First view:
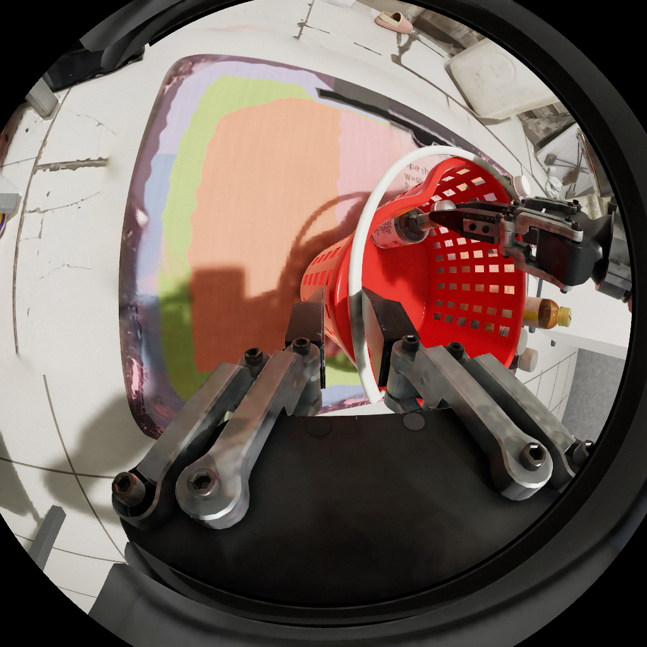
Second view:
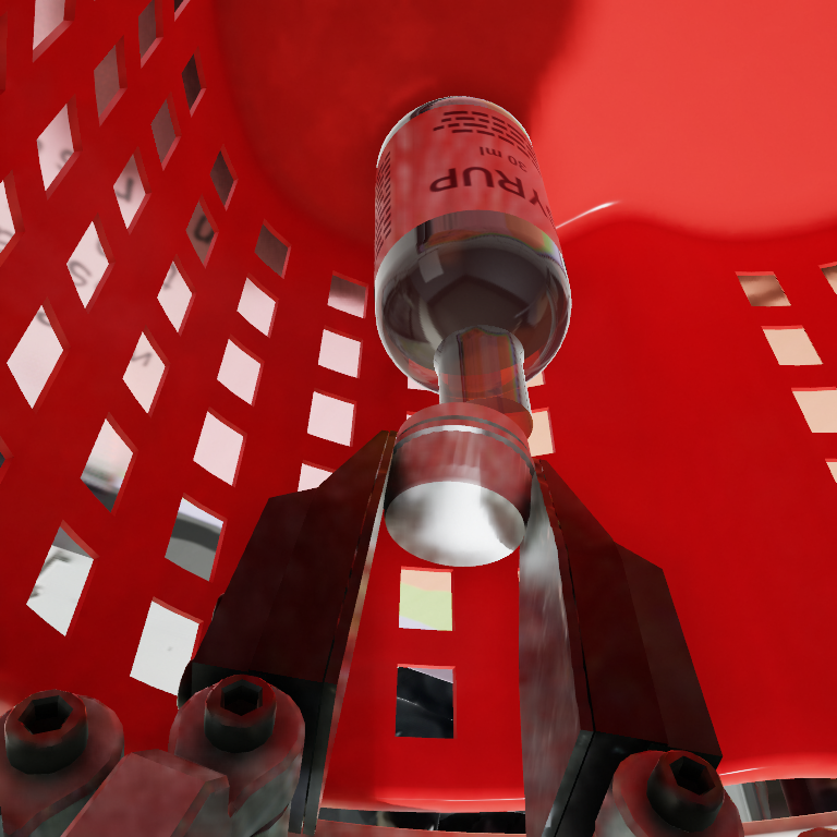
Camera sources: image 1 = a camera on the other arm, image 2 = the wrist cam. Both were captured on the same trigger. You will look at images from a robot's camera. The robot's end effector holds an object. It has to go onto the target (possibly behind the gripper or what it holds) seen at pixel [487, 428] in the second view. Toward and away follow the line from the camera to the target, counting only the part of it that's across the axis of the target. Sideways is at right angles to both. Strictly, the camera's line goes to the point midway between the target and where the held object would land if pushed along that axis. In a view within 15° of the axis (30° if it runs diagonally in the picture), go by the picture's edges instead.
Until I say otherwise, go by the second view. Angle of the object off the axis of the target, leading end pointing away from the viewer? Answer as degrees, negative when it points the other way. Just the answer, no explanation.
+2
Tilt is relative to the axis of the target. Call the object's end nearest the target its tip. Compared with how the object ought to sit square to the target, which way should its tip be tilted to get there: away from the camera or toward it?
Toward it
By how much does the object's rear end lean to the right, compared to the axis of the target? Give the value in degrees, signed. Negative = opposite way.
-8
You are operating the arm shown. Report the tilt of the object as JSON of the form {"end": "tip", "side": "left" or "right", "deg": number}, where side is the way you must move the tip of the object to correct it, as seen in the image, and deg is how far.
{"end": "tip", "side": "left", "deg": 8}
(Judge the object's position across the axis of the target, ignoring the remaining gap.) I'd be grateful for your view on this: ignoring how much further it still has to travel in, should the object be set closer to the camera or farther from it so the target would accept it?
closer
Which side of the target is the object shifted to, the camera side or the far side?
The far side, 1.5 mm.
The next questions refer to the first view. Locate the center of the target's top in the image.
(434, 219)
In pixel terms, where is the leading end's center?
(437, 215)
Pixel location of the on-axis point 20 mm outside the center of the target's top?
(451, 215)
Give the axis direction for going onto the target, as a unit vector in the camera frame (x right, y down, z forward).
[-0.37, -0.15, 0.92]
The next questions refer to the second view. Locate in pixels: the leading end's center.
(462, 449)
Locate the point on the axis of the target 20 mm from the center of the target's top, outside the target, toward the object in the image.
(500, 534)
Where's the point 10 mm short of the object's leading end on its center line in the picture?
(457, 498)
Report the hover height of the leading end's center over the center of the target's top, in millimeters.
2.4
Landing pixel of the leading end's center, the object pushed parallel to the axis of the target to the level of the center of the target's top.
(461, 437)
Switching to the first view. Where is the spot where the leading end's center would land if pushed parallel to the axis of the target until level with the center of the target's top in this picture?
(435, 215)
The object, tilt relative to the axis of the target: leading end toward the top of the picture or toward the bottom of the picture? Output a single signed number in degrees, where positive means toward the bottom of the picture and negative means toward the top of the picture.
+1
